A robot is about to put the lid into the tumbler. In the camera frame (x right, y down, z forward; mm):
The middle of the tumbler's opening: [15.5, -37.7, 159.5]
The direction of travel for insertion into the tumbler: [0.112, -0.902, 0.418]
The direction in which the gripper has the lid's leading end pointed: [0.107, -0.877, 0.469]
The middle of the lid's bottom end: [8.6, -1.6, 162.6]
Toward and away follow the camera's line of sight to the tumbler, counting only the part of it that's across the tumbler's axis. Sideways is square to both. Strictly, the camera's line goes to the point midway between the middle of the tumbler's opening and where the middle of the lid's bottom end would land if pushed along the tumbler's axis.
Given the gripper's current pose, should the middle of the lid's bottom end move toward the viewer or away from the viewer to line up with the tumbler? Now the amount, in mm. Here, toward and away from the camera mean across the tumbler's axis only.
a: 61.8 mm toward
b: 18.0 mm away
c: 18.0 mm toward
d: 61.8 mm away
c

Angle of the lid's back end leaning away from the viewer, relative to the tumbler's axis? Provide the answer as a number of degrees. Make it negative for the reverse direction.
-3

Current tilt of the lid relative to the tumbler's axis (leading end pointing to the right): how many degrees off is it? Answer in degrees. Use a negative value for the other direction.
0

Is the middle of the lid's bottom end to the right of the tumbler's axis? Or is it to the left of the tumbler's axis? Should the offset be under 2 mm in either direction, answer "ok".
Left
